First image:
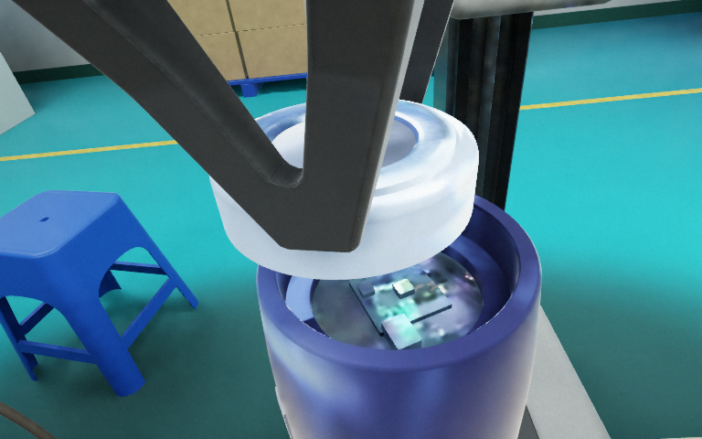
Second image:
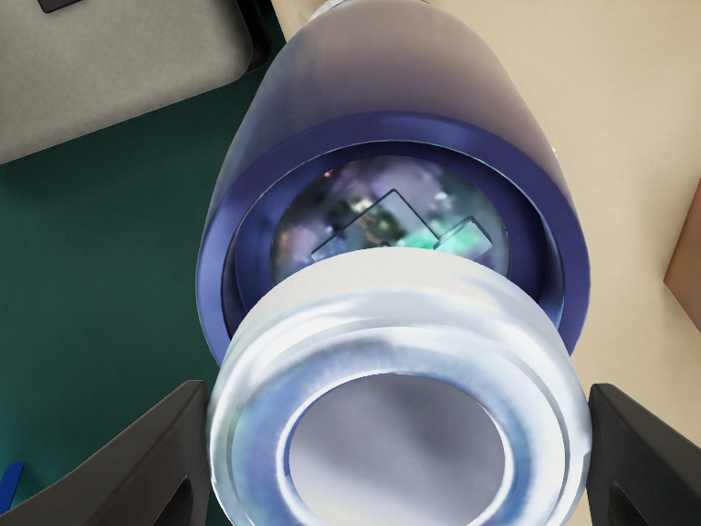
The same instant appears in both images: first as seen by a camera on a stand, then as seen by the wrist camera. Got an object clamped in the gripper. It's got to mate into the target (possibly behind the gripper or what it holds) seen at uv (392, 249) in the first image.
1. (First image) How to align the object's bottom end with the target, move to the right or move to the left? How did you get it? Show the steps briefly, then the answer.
Leading end at x=346, y=194, target at x=392, y=249
Gap along the axis ≈ 16.1 mm
Pushed straight in, it lands at x=353, y=245
Its miss has a component of 39.2 px to the left
Scale that way ≈ 3.77 px/mm
Offset = 39.2 / 3.77 = 10.4 mm
Answer: Right
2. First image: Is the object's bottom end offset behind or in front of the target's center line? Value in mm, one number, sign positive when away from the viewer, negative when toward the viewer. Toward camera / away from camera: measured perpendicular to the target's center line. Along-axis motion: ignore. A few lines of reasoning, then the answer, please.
The first image: leading end at x=346, y=194, target at x=392, y=249
The second image: leading end at x=395, y=408, target at x=391, y=305
Let g be the gap along the axis, d the offset away from the first image's camera, and s the offset to the right in the first image
s ≈ -10.4 mm
In the first image it looks 13.9 mm out along the axis: 0.77 g + 0.64 d + 0.04 s = 13.9
In the second image it looks -0.2 mm across the axis (right is positive): -0.96 d - 0.27 s = -0.2
Solving: g = 16.0 mm, d = 3.1 mm
Answer: 3.1
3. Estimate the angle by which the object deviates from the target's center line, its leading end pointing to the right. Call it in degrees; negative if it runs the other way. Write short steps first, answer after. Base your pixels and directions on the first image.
Leading end at x=346, y=194
10 mm back along its center line: x=343, y=158
If it were straight, that would be at x=342, y=158
The difference has a component of 1.3 px to the right
At about 4.3 px/mm, that's 1.3 / 4.3 = 0.3 mm
Its tail end leans asin(0.3 / 10) = 2° that way, so its leading end points to the left
Answer: -2
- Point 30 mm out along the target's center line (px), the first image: x=387, y=144
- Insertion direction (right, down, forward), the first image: [0.10, 0.81, 0.58]
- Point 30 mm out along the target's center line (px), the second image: x=395, y=407
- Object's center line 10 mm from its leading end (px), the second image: x=395, y=446
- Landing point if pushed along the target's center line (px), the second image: x=392, y=355
